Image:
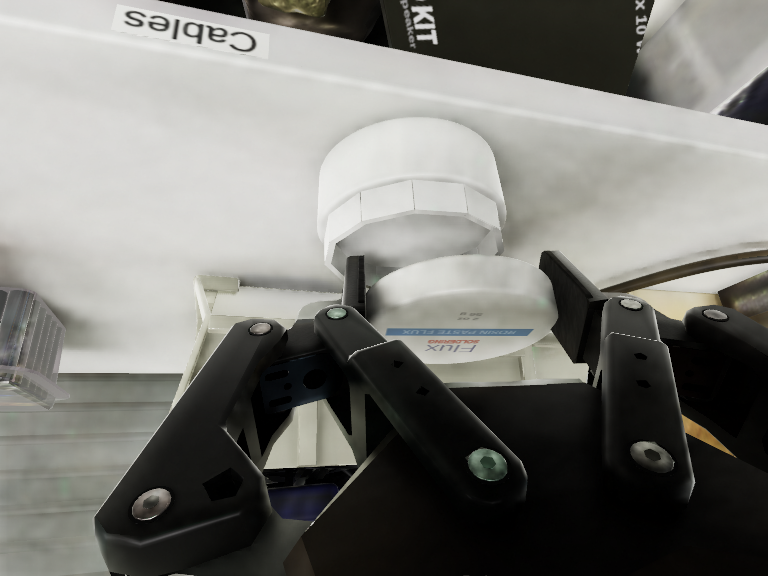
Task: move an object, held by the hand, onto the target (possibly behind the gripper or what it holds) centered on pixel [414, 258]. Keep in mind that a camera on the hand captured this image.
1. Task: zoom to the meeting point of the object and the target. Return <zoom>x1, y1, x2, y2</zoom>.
<zoom>260, 80, 690, 510</zoom>
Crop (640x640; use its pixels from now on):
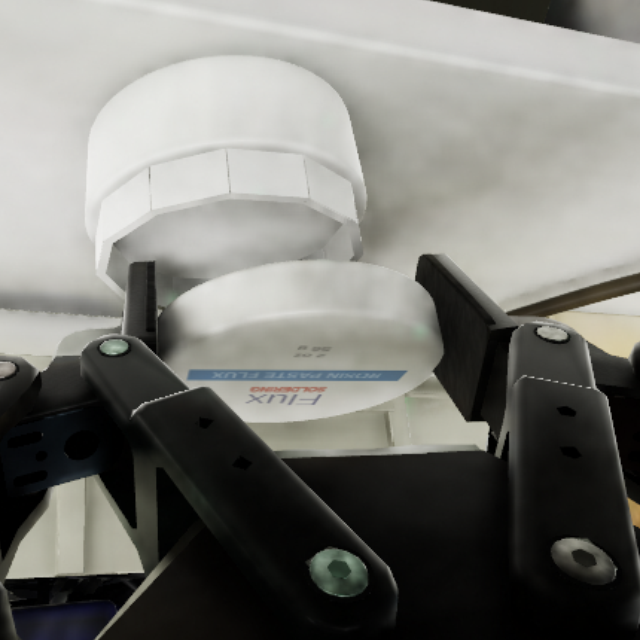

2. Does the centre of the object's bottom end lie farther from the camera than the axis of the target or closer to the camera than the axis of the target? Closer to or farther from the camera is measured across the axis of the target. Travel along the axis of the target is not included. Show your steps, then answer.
Leading end at (289, 328), target at (229, 264)
Gap along the axis ≈ 9.6 mm
Pushed straight on, it lands at (284, 290)
Its miss has a component of 31.8 px farther from the camera
Scale that way ≈ 1.84 px/mm
Offset = 31.8 / 1.84 = 17.3 mm
So: farther

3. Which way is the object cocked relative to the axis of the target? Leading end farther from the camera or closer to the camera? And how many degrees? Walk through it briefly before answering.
If it were straight, the object would be seen about 70° from end-on
It's seen about 65° from end-on
Its back end leans 70 - 65 = 5° closer to the camera, so its leading end points farther from the camera
So: 5° farther
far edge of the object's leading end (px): (290, 378)
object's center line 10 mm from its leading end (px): (294, 368)
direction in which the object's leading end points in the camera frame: [-0.04, -0.89, 0.46]
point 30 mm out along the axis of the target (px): (241, 400)
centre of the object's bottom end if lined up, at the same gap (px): (233, 305)
